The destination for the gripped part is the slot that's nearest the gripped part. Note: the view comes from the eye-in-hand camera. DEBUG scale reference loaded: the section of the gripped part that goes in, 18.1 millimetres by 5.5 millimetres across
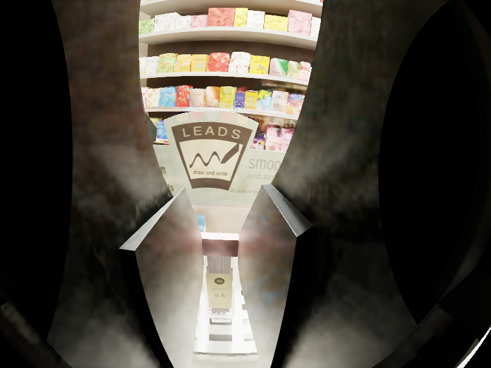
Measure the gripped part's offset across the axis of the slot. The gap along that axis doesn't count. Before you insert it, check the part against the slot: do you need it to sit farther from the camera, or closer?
Farther

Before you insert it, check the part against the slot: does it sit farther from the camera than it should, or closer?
Closer

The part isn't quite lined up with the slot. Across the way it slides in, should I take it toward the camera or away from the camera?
away

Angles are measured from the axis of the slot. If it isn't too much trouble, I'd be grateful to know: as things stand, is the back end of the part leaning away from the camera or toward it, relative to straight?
Away

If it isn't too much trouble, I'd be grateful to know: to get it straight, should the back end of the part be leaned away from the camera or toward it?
Toward
